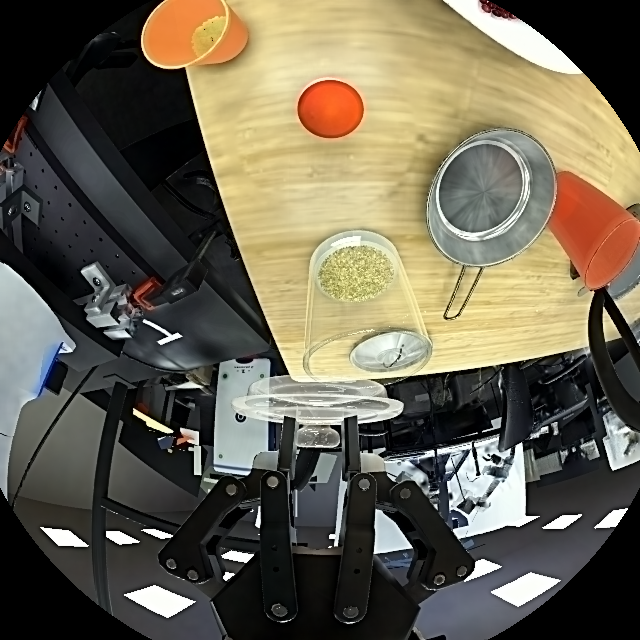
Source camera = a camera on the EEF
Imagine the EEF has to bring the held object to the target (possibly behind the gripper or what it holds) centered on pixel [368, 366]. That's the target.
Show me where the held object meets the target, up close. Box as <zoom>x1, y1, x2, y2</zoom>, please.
<zoom>60, 140, 440, 520</zoom>
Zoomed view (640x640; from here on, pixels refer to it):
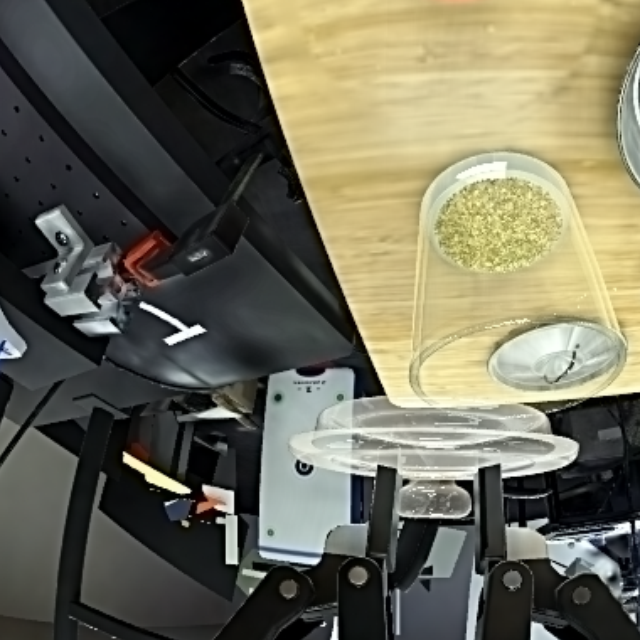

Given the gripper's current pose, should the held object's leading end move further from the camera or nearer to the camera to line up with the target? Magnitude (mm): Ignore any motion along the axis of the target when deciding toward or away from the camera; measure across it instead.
Further, 18.3 mm

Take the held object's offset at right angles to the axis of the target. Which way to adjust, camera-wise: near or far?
Far.

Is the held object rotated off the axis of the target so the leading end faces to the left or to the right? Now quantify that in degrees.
Right, 2.2 degrees

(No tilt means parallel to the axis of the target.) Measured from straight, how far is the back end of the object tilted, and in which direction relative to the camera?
7.6°, away from the camera

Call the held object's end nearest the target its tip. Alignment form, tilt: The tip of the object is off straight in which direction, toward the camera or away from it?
The tip is off straight by 7.6° toward the camera.
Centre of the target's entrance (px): (519, 380)
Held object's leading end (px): (433, 424)
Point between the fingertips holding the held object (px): (437, 462)
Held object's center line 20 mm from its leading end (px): (432, 484)
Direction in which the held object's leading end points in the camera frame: [0.02, -0.88, 0.48]
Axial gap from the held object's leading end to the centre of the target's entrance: 22.6 mm
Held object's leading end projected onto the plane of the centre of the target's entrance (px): (433, 364)
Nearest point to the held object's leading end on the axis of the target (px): (525, 435)
